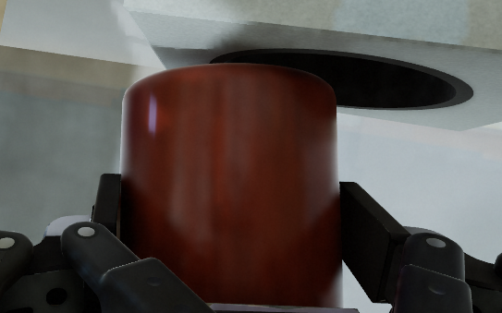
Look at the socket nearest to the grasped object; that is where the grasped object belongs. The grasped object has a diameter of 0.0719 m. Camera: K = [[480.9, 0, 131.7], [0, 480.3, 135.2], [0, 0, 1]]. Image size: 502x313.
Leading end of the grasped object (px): (224, 91)
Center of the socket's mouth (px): (327, 84)
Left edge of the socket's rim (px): (220, 69)
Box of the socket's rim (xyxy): [220, 53, 455, 107]
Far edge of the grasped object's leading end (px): (230, 113)
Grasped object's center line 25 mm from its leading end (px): (224, 162)
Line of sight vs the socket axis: 77.5°
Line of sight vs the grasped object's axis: 74.8°
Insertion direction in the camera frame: [0.19, -0.98, 0.05]
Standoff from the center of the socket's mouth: 8 mm
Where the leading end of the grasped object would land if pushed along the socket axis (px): (229, 69)

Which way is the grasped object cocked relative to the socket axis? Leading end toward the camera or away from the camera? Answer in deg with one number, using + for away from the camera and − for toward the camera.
4.4

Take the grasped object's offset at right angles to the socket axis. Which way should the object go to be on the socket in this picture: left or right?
right

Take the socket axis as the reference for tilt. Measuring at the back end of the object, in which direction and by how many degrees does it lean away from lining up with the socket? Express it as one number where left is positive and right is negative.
-10.4°

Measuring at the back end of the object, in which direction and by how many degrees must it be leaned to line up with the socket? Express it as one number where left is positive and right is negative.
+10.4°
